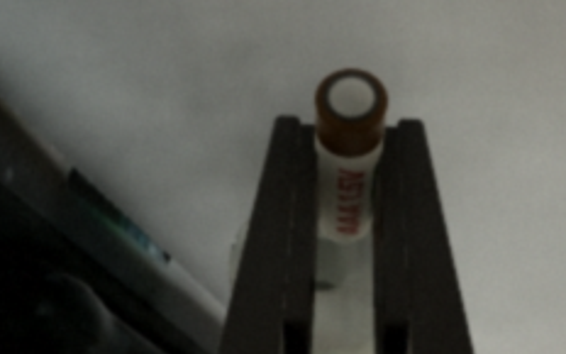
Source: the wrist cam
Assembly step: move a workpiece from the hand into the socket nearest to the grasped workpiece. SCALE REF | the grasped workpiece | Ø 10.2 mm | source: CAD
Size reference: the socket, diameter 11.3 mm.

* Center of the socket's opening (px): (320, 263)
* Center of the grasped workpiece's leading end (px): (344, 217)
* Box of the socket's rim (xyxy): [290, 237, 350, 291]
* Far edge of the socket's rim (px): (322, 237)
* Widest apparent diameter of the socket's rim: 59 px
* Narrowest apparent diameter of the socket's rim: 53 px
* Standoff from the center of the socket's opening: 11.6 mm
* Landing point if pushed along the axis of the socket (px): (342, 248)
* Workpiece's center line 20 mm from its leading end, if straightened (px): (349, 153)
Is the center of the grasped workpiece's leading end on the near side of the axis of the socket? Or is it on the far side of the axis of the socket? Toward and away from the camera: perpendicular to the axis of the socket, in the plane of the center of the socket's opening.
Far side
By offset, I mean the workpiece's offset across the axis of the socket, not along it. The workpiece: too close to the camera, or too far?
Too far
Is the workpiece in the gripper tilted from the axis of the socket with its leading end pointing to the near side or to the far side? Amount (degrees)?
9° to the far side
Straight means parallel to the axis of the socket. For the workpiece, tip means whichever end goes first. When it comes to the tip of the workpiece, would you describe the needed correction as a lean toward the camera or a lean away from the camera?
Toward
